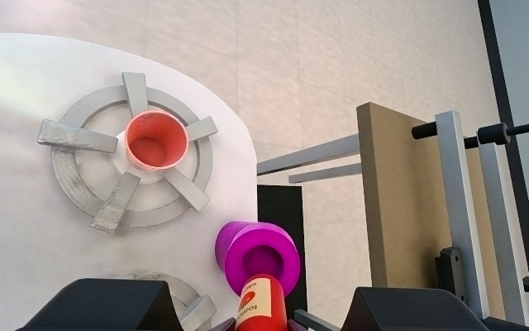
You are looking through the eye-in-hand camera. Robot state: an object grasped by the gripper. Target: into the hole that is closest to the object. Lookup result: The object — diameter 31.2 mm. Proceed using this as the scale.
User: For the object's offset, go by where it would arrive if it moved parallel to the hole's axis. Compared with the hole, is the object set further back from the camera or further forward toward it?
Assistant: Further back
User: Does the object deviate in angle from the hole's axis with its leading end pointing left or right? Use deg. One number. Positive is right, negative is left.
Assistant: 1
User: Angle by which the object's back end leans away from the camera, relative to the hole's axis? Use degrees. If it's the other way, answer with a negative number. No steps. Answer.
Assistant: 0
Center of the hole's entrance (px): (262, 266)
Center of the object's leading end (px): (262, 293)
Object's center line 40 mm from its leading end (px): (261, 327)
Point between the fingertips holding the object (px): (259, 325)
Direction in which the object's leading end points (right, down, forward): [0.01, 0.01, 1.00]
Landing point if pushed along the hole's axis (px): (262, 281)
